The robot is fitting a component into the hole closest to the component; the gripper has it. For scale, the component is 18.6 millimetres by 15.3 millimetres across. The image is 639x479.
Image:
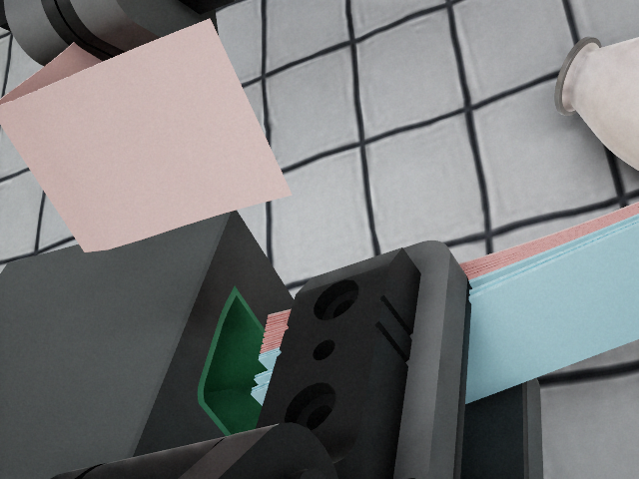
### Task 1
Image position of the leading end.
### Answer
[288, 386]
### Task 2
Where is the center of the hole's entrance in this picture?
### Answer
[253, 387]
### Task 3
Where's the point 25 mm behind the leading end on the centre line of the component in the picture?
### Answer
[429, 339]
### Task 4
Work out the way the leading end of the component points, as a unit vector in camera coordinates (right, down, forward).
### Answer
[-0.84, 0.35, 0.41]
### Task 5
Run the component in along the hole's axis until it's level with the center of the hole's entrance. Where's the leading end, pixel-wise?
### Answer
[246, 393]
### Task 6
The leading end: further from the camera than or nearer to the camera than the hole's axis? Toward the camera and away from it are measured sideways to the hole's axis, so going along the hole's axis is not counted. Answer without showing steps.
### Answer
Nearer
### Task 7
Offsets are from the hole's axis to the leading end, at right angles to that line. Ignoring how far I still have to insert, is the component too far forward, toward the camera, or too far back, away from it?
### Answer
It's too far forward.
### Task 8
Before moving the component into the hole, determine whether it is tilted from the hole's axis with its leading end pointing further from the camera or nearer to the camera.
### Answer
Further
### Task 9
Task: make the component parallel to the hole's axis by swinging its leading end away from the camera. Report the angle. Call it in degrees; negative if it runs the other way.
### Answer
-3
